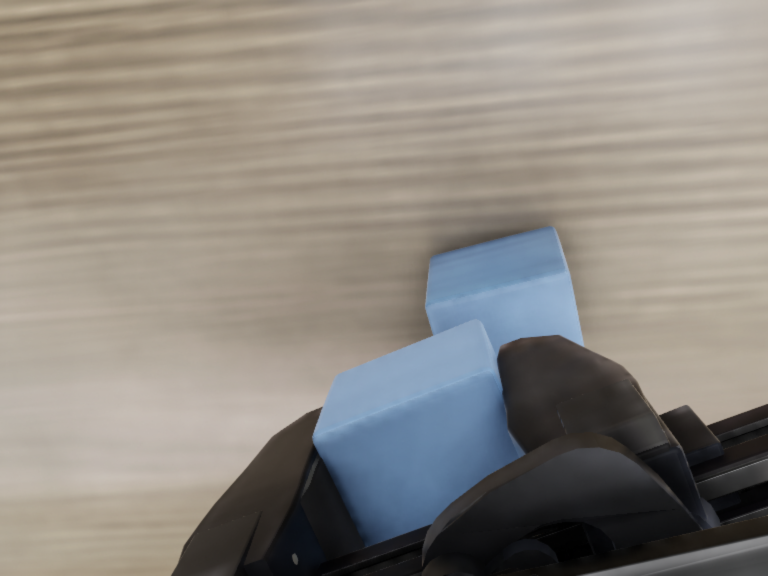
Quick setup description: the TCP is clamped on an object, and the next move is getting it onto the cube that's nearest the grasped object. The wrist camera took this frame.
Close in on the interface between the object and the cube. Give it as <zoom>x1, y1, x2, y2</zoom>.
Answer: <zoom>250, 106, 720, 576</zoom>
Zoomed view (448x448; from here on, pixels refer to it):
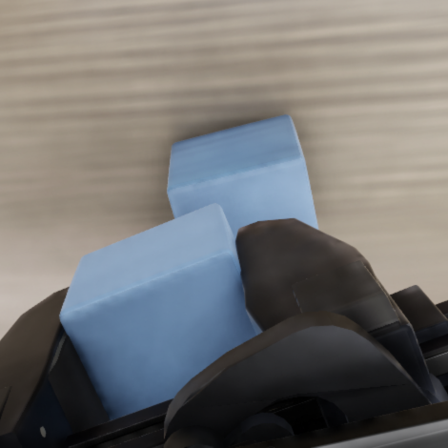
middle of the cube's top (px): (248, 233)
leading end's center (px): (176, 293)
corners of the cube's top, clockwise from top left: (164, 188), (304, 157), (329, 275), (197, 301)
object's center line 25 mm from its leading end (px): (175, 353)
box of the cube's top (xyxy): [164, 157, 329, 301]
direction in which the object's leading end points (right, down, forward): [0.07, -0.23, 0.97]

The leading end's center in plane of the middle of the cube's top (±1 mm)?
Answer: no
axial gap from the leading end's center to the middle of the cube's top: 19.4 mm
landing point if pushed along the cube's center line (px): (178, 244)

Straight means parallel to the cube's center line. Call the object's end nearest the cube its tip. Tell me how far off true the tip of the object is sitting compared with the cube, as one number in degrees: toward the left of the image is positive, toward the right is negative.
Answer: 2°

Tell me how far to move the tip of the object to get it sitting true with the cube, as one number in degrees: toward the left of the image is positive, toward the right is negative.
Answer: -2°

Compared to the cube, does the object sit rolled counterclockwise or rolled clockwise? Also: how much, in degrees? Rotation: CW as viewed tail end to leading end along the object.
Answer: counterclockwise, 9°

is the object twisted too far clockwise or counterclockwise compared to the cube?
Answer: counterclockwise

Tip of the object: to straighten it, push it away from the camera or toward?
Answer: Toward

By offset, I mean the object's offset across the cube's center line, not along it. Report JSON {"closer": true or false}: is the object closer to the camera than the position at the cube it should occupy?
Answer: {"closer": false}

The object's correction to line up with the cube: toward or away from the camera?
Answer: Toward
